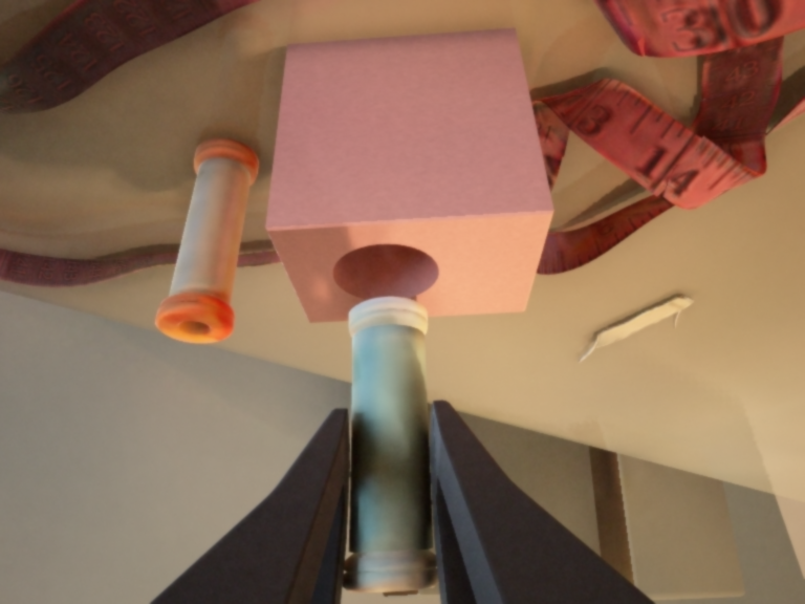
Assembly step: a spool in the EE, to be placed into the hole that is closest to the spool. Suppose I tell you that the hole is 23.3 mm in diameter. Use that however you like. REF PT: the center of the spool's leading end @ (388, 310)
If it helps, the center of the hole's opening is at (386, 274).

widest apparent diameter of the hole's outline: 106 px
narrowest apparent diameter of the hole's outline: 57 px
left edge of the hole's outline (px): (332, 275)
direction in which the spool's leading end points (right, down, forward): [-0.02, -0.91, 0.41]
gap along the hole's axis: 4.1 mm
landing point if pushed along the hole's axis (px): (387, 295)
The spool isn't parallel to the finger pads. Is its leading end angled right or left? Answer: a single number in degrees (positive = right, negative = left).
-1
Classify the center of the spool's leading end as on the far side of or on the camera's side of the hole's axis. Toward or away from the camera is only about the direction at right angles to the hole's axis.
far side
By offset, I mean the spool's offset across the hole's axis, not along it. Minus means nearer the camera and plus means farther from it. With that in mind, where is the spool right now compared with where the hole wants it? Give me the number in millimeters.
+9.0 mm
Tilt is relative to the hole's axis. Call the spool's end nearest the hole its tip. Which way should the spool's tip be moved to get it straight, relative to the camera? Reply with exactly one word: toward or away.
away
